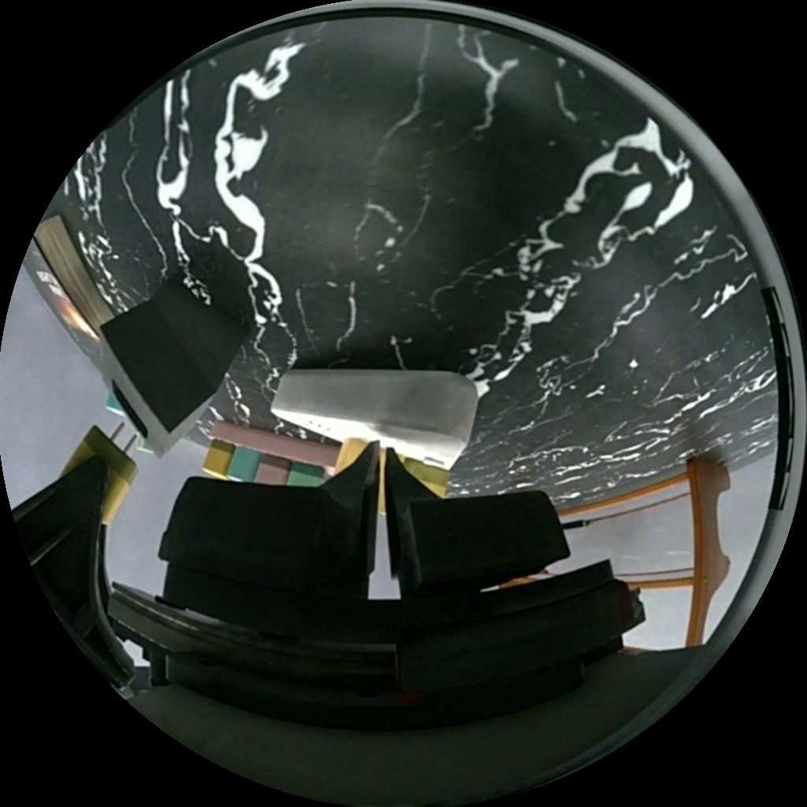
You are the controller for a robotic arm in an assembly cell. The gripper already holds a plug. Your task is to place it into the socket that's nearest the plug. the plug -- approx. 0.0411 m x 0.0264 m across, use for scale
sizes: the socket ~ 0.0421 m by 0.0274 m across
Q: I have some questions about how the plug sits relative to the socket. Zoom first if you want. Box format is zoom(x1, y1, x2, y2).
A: zoom(80, 340, 220, 480)
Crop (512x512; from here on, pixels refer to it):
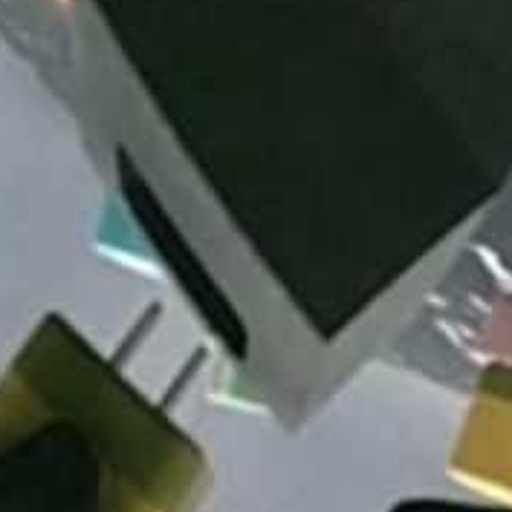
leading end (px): (183, 326)
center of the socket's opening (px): (177, 256)
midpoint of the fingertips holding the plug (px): (125, 508)
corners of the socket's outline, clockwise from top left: (114, 129), (250, 327), (244, 370), (119, 195)
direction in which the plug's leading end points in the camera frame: [0.19, -0.69, 0.69]
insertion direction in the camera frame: [0.27, -0.56, 0.78]
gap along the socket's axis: 0.4 cm
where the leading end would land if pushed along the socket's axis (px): (199, 311)
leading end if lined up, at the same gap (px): (160, 271)
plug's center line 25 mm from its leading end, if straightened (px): (92, 415)
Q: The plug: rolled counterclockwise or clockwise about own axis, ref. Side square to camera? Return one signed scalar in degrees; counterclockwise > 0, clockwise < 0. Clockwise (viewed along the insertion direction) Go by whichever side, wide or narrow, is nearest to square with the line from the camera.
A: 17
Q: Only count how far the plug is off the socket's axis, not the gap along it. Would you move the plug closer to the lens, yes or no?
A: Yes
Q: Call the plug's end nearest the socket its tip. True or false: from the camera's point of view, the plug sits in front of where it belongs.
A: False
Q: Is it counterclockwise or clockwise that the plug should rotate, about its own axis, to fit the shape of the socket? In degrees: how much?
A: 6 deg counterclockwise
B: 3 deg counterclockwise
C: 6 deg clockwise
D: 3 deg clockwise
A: C
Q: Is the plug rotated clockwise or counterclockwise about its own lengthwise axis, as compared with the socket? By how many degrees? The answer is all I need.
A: counterclockwise, 6 deg
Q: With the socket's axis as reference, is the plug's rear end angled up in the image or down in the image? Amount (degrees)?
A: down, 10 deg
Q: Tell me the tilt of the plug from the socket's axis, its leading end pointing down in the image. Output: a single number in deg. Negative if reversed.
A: -10
